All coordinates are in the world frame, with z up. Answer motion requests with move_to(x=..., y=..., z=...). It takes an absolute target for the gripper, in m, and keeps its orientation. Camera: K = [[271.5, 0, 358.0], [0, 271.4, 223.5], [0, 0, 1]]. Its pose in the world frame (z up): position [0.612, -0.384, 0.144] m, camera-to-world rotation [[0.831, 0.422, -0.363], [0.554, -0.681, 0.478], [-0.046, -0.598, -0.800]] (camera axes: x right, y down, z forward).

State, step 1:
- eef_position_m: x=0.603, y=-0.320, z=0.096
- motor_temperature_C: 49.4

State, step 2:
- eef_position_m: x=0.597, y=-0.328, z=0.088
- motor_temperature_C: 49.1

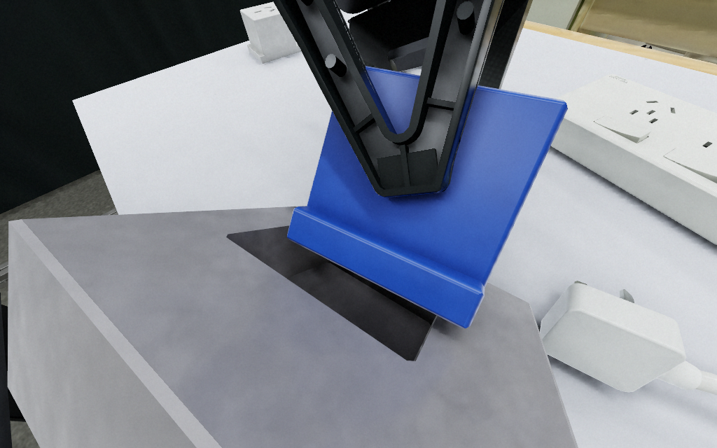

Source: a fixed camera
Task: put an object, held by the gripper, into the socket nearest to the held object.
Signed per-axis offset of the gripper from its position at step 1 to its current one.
x=-0.006, y=-0.008, z=-0.008

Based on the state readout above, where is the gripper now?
x=0.597, y=-0.328, z=0.088
